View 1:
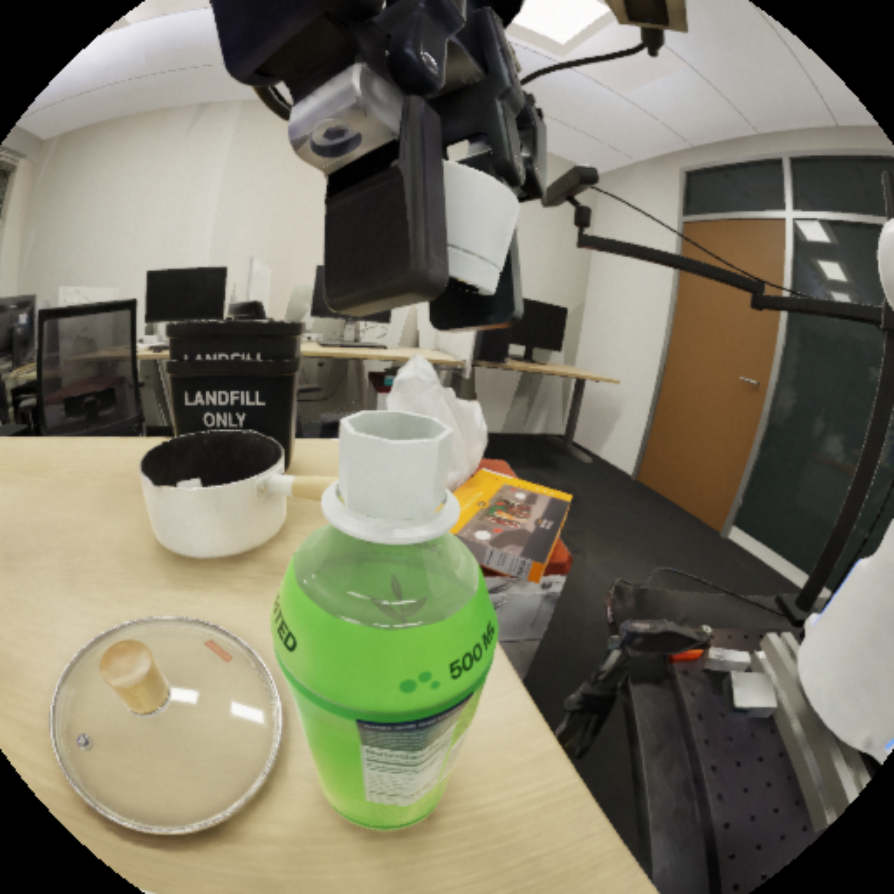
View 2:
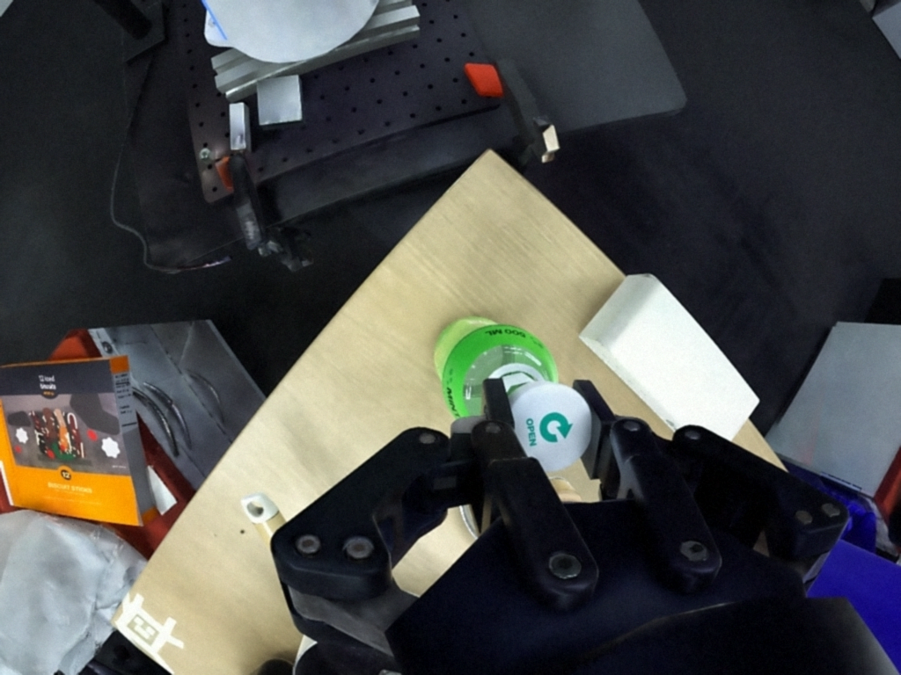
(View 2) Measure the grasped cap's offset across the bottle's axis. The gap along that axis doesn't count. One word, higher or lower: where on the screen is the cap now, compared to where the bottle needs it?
higher

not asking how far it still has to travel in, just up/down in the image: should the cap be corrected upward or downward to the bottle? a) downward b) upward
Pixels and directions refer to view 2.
a

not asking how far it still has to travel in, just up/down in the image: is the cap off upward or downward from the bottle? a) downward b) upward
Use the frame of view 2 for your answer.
b

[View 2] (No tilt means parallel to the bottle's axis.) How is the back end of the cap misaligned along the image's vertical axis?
Tilted up

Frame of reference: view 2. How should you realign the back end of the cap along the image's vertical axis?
Tilt it down

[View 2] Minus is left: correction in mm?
1.9 mm

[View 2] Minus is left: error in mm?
-1.9 mm

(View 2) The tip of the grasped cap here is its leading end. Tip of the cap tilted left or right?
Right

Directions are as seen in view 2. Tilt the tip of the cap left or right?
Left
